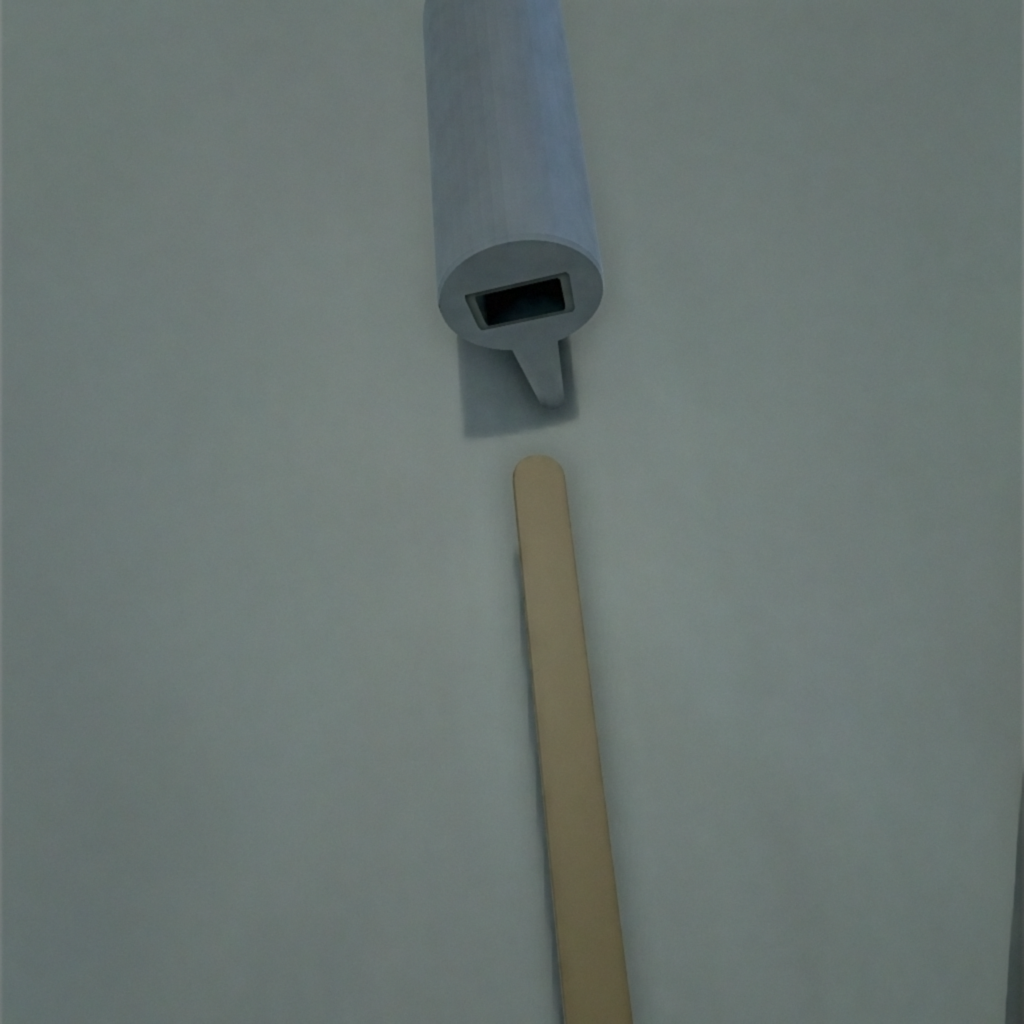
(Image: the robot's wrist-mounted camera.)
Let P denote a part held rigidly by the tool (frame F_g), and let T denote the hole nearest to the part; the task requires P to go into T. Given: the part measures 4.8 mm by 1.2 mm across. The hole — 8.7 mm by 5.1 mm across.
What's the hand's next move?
Twist the part 16.2° anticlockwise, as seen from its back end. Then push it straight in.
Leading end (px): (536, 456)
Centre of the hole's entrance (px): (521, 303)
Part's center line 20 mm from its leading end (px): (560, 678)
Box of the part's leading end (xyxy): [511, 452, 560, 460]
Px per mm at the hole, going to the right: 9.7
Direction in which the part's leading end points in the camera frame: [-0.09, -0.96, 0.27]
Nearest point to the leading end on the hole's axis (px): (537, 456)
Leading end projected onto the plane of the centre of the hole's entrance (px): (520, 302)
